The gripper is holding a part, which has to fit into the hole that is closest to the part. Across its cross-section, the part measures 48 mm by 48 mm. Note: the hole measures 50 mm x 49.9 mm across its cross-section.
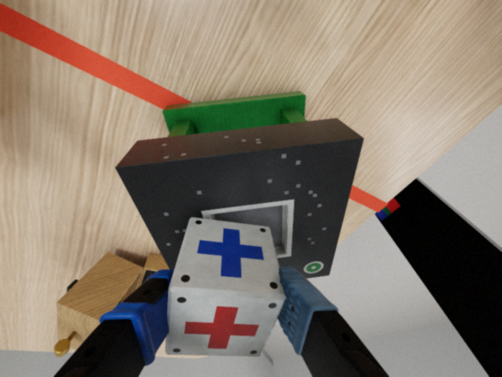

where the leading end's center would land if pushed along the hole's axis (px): [225, 236]
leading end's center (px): [225, 250]
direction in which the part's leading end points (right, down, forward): [-0.08, -0.47, 0.88]
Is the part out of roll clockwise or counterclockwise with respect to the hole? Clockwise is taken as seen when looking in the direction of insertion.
clockwise
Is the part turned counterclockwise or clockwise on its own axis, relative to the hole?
clockwise
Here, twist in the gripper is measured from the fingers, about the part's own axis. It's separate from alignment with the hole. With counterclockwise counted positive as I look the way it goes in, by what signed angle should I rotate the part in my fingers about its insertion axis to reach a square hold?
9°
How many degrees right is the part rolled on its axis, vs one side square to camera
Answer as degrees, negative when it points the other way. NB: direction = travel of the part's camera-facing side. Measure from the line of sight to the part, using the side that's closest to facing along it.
7
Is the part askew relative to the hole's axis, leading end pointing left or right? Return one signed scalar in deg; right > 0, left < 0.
1
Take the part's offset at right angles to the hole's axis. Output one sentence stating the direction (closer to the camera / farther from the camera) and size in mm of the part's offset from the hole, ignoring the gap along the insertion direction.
The part is 2.0 mm closer to the camera.
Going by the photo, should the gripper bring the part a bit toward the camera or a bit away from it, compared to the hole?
A bit away from the camera, 2.0 mm.
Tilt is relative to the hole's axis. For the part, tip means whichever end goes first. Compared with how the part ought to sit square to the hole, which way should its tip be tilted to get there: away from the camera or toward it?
Toward it
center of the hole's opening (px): [251, 236]
